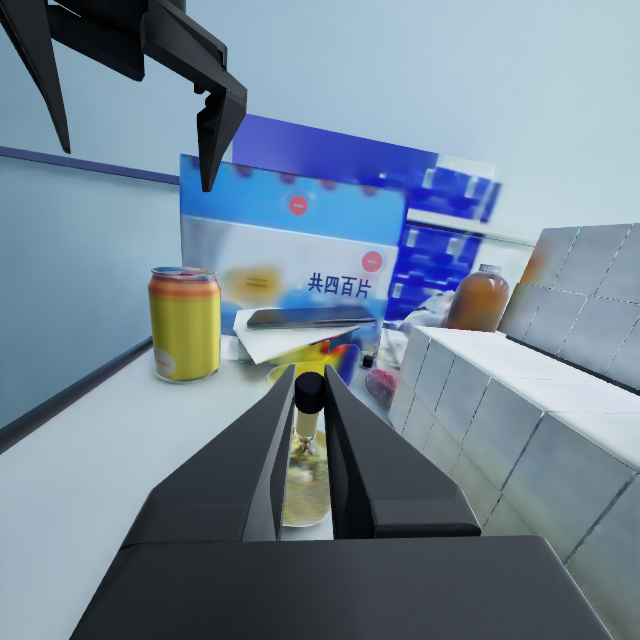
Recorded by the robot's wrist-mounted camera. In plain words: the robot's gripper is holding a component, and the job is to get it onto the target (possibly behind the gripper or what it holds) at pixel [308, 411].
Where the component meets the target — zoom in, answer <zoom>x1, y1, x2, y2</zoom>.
<zoom>260, 340, 360, 440</zoom>
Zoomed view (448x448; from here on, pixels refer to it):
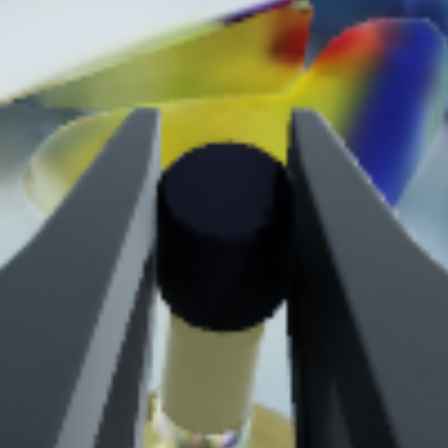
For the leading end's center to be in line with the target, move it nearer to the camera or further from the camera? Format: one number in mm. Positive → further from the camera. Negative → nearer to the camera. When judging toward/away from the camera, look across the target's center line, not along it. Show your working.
Leading end at (224, 276), target at (217, 318)
Gap along the axis ≈ 9.7 mm
Pushed straight on, it lands at (214, 348)
Its miss has a component of 30.4 px nearer to the camera
Scale that way ≈ 6.03 px/mm
Offset = 30.4 / 6.03 = 5.0 mm
Answer: 5.0
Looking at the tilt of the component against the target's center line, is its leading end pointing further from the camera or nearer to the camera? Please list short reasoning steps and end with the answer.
Leading end at (224, 276)
10 mm back along its center line: (226, 213)
If it were straight, that would be at (236, 199)
The difference has a component of 12.6 px nearer to the camera
At about 5.43 px/mm, that's 12.6 / 5.43 = 2.3 mm
Its back end leans asin(2.3 / 10) = 13° that way, so its leading end points further from the camera
Answer: further
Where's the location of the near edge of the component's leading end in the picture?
(217, 336)
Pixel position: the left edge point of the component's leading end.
(156, 270)
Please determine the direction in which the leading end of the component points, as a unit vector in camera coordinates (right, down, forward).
[-0.04, 0.86, 0.51]
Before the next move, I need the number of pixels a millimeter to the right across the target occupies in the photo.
8.5
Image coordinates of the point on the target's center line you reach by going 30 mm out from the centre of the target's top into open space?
(250, 92)
